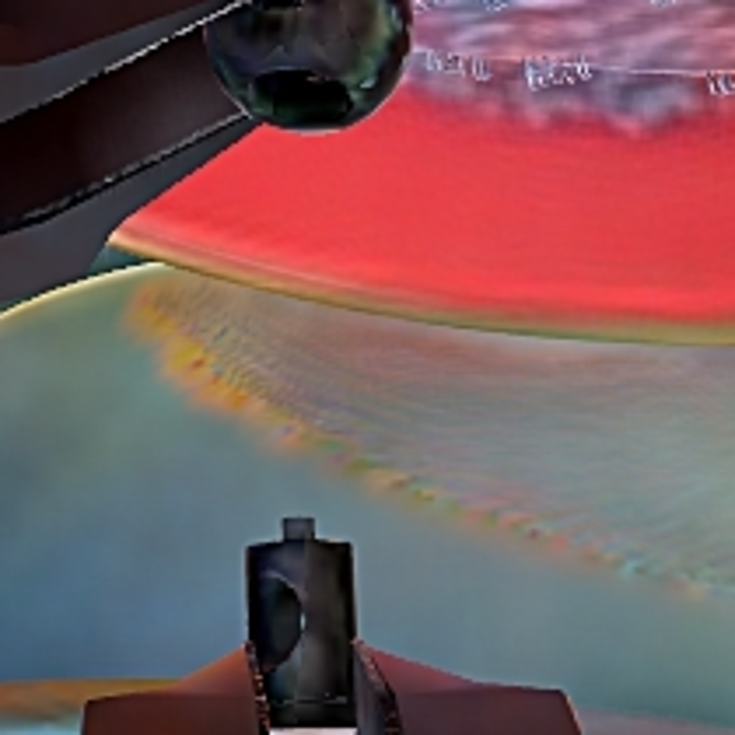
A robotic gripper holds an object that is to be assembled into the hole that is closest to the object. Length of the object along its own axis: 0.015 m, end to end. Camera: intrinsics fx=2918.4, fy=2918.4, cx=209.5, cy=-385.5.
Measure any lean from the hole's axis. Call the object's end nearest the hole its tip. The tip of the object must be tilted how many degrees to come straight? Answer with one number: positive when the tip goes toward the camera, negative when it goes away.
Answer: -14°

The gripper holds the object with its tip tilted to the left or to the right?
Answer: The tip is tilted to the left.

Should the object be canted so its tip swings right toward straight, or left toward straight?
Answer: Right

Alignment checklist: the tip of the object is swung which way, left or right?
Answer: left

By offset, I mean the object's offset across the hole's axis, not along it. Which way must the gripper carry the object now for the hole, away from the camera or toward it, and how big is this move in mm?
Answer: Away from the camera, 2 mm.

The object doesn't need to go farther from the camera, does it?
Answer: Yes, it does.

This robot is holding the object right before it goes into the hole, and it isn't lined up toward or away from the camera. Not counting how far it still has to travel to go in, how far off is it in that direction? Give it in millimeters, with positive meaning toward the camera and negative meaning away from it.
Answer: +2 mm

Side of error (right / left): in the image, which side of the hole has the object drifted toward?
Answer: Right
